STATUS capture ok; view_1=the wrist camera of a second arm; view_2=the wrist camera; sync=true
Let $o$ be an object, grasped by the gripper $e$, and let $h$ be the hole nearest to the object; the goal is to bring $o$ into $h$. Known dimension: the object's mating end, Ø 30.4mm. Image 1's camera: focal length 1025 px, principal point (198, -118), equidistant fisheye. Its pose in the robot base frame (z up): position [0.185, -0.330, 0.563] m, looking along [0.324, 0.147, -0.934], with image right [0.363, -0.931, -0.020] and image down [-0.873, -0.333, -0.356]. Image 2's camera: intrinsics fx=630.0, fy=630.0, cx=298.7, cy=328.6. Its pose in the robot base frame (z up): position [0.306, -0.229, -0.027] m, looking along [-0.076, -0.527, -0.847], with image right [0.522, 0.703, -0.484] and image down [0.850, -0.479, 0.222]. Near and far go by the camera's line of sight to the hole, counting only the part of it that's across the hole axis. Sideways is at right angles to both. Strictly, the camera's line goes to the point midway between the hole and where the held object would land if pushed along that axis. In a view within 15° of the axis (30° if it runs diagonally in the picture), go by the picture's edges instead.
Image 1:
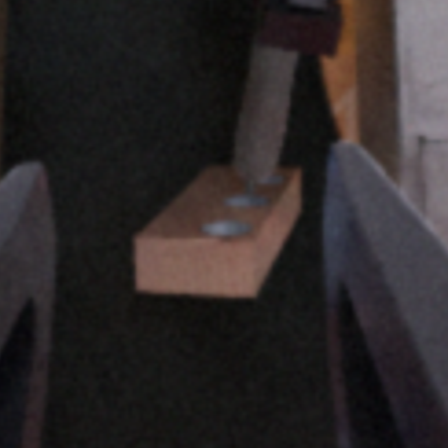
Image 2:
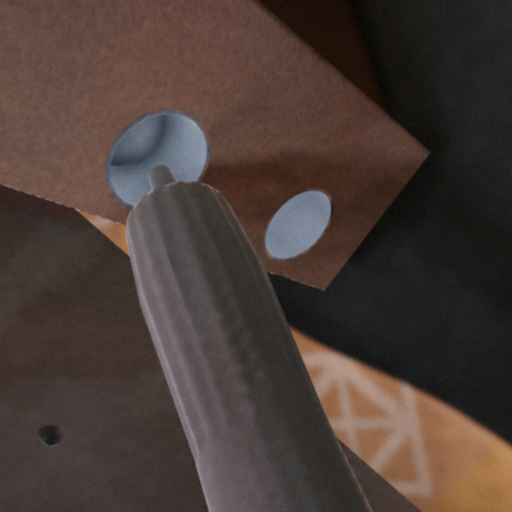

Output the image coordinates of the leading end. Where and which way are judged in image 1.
(248, 195)

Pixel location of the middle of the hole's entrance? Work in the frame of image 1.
(246, 201)

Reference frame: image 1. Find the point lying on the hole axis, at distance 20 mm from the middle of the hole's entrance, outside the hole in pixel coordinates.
(246, 174)

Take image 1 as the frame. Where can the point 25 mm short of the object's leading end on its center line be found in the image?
(254, 163)

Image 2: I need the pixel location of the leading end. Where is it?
(160, 174)

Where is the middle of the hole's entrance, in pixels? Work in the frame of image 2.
(160, 163)

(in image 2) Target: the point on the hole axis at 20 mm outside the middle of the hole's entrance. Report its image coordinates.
(192, 198)

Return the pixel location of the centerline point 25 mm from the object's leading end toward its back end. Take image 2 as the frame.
(182, 233)

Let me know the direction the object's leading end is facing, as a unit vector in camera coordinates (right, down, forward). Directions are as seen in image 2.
[-0.36, -0.77, 0.53]

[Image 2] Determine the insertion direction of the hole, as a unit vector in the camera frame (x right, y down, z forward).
[-0.58, -0.64, 0.51]

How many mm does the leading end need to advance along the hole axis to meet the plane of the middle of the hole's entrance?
5 mm

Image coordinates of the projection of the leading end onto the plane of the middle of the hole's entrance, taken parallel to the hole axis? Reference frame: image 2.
(152, 166)

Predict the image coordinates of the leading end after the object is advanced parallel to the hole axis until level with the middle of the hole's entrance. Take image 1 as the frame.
(248, 202)

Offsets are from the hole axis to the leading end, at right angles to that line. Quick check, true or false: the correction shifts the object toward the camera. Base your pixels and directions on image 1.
False

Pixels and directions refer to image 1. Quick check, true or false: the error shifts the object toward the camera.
True

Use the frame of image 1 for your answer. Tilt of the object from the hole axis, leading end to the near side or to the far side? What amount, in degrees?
10° to the far side

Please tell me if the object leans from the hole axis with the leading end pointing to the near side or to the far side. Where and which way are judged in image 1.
far side
